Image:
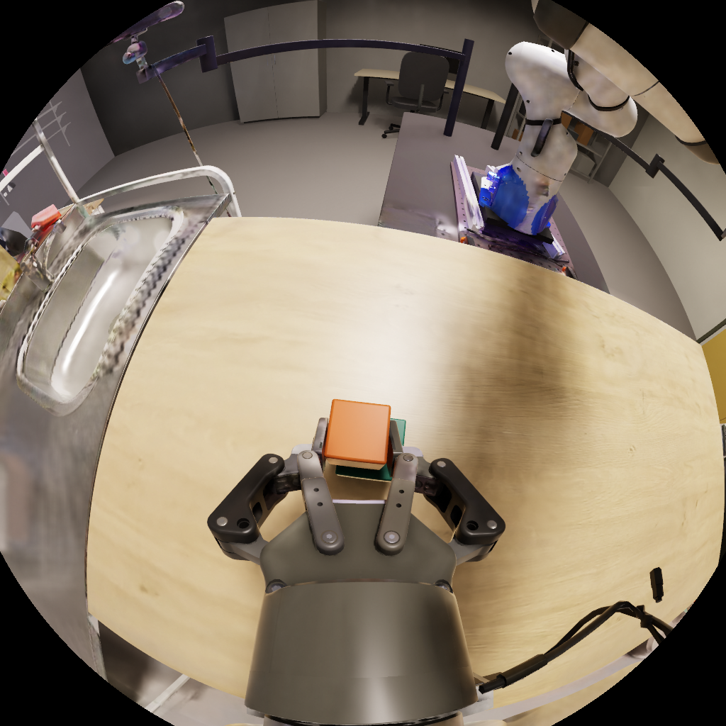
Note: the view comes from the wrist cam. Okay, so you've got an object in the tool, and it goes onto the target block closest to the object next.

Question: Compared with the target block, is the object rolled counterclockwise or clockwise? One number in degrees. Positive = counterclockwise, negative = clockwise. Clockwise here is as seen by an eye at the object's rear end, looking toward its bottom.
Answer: 1
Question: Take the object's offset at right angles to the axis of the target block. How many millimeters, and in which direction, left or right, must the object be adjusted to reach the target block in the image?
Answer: 11 mm, right
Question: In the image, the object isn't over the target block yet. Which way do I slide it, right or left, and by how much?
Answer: Right, 11 mm
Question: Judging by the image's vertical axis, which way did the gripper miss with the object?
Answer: Up
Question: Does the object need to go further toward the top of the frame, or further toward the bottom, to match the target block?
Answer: Further toward the bottom
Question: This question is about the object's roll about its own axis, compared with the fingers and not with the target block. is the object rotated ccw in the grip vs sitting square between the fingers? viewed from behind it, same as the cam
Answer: no
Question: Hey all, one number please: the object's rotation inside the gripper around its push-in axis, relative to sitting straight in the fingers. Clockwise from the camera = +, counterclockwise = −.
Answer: 5°
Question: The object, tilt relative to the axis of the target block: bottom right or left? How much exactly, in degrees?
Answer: 0°
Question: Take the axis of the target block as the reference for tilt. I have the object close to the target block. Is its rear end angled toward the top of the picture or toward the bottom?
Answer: Top
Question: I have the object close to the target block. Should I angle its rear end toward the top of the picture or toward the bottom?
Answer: Bottom
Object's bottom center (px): (357, 442)
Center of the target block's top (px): (371, 446)
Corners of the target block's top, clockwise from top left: (344, 411), (406, 419), (400, 482), (334, 474)
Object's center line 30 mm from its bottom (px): (358, 433)
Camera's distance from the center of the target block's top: 22.1 cm
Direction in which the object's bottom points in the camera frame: [-0.04, 0.46, 0.89]
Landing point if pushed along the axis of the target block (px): (357, 443)
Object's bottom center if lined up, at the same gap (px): (372, 446)
